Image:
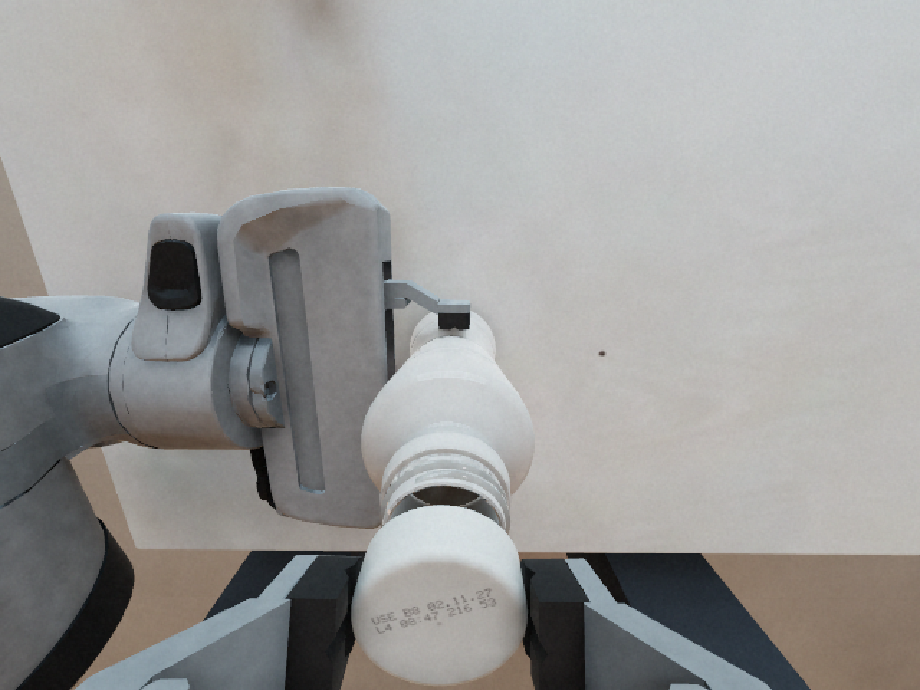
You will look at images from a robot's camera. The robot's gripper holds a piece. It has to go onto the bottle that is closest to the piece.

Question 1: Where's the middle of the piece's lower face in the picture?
(442, 569)

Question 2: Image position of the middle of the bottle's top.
(444, 534)

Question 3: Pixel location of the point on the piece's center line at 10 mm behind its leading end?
(439, 611)

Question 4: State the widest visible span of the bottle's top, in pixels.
126

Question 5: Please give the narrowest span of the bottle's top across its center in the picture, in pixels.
99

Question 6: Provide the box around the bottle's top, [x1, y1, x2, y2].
[381, 481, 506, 581]

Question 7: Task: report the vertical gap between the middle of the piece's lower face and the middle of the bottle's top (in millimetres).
6.4

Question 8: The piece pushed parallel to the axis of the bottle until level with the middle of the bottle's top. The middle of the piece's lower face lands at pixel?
(443, 546)

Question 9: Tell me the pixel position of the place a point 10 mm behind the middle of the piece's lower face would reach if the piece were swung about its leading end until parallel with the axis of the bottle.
(440, 612)

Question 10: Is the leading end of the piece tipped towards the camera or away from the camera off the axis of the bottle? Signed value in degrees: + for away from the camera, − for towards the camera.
2

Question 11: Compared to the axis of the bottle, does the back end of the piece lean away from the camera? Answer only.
No

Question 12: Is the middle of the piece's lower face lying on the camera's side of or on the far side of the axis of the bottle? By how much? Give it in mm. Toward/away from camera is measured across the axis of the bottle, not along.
4.2 mm to the far side
